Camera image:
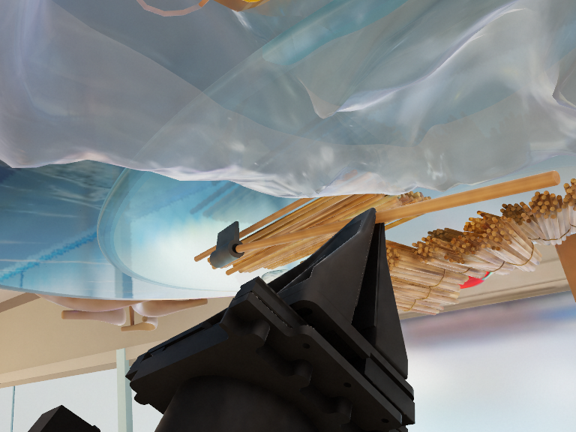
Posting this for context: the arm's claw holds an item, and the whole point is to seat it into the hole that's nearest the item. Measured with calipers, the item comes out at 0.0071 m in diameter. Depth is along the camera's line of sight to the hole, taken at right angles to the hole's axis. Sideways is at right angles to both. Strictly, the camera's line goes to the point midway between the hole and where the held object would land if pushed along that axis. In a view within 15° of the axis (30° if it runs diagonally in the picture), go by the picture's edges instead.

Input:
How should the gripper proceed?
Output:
Swing the item's rear end 7 deg up in the image and 11 deg away from the camera, pivoting on its leading end. Shift the item 1.6 mm up in the image and 2.9 mm away from the camera. Then push it straight in.
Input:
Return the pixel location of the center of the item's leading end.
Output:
[239, 248]
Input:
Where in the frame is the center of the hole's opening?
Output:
[236, 248]
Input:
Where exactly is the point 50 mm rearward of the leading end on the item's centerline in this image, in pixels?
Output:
[264, 243]
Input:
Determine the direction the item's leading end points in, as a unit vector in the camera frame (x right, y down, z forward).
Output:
[-0.51, 0.17, 0.84]
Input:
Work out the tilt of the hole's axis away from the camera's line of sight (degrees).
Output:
33 deg
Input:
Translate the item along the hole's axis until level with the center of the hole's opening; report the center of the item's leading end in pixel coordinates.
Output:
[235, 251]
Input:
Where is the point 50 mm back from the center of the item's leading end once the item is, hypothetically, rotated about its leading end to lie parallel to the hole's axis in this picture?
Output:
[269, 231]
